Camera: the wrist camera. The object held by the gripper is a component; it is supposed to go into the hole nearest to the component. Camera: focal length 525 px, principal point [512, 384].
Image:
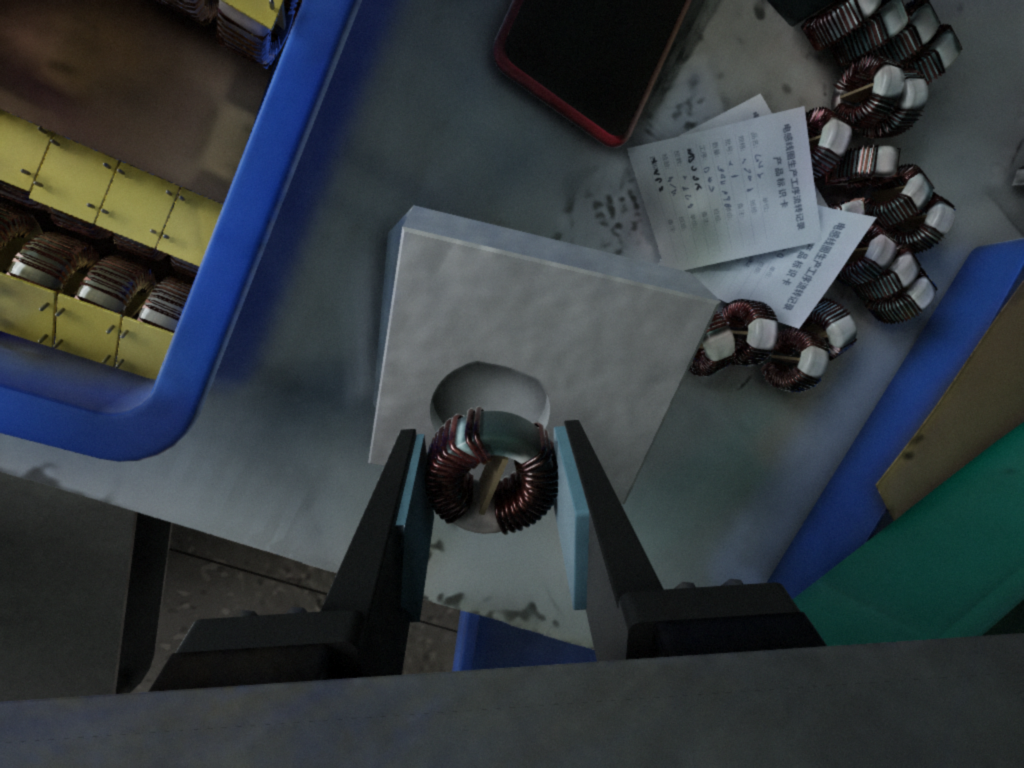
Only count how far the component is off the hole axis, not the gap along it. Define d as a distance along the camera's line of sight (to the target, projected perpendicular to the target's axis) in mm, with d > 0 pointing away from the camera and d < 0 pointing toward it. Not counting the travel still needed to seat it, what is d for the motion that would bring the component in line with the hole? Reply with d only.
5
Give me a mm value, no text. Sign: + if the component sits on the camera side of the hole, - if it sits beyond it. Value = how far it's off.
5
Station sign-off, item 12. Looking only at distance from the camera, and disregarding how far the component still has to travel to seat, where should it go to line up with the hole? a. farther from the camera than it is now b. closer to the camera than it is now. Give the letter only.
a
